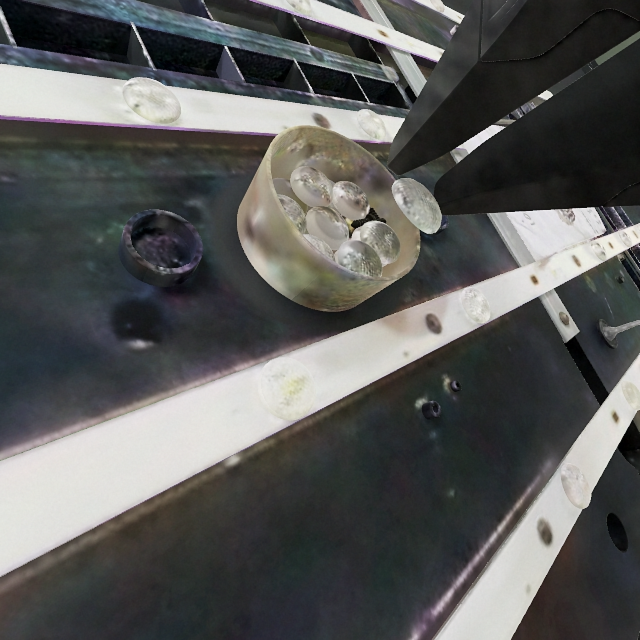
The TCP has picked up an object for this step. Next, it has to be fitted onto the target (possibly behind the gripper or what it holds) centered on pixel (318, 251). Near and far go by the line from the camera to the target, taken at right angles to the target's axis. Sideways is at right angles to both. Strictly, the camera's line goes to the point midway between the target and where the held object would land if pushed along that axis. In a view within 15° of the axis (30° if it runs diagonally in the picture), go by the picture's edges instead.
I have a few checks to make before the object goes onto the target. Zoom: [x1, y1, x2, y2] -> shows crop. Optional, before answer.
[240, 120, 480, 360]
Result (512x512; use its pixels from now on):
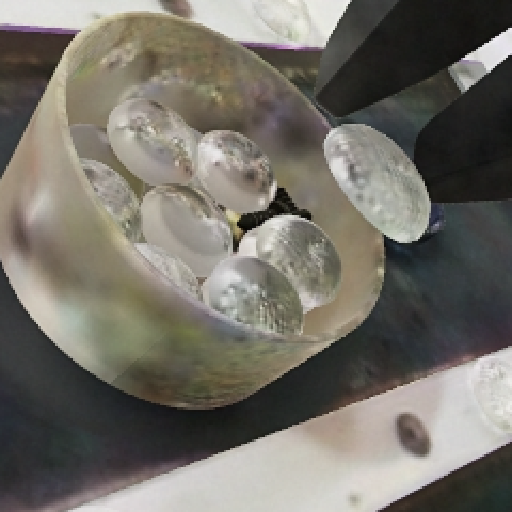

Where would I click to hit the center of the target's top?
(167, 281)

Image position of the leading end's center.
(370, 188)

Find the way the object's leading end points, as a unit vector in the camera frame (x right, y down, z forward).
[-0.63, 0.49, 0.61]

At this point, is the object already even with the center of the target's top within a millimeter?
no

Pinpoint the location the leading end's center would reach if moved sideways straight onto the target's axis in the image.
(301, 144)

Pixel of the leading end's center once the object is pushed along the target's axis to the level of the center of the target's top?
(228, 313)

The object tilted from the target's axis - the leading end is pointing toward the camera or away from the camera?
toward

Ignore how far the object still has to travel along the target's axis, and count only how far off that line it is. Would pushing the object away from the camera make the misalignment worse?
Yes

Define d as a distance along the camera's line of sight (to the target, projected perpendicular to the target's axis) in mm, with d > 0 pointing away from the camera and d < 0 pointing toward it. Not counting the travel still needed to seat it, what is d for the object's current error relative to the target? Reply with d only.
4.7
